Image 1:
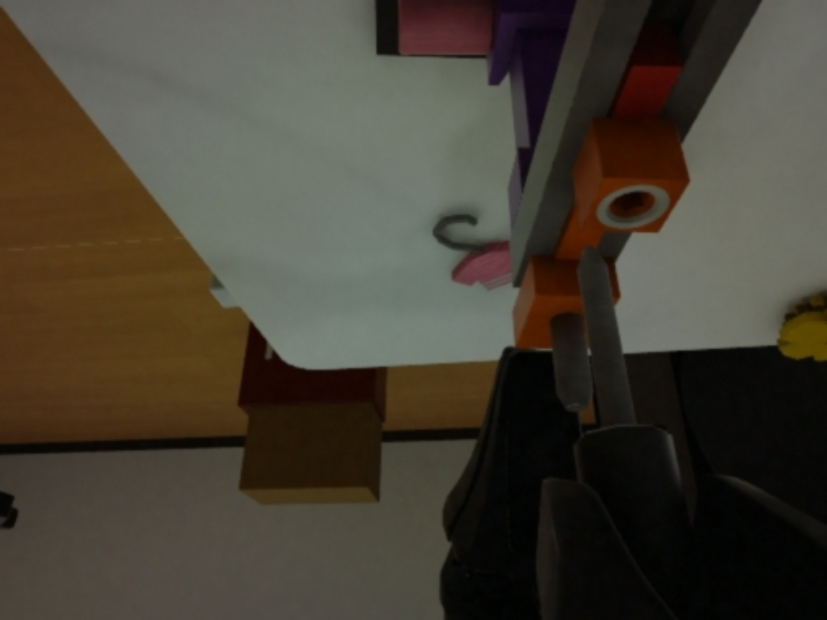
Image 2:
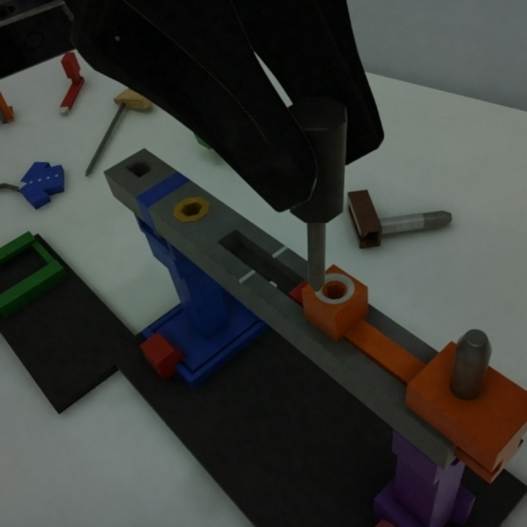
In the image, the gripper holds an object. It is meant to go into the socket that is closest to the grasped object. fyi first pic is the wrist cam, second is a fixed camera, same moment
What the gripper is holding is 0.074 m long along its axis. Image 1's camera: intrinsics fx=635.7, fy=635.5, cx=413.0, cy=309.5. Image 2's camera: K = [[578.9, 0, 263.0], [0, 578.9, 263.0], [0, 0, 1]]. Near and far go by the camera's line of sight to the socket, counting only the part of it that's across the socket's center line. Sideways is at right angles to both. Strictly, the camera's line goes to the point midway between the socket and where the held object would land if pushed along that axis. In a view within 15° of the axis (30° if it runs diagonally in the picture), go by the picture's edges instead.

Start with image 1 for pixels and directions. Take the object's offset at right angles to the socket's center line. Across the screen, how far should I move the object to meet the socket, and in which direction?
10.1 mm to the right
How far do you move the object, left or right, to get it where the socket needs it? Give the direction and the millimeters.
10.1 mm right
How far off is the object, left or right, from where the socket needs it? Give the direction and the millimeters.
10.1 mm left
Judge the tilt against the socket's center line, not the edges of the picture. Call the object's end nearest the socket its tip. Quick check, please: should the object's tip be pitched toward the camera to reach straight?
No
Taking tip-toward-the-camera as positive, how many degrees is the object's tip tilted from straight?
4 degrees
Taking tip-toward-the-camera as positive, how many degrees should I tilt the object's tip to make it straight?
-4 degrees
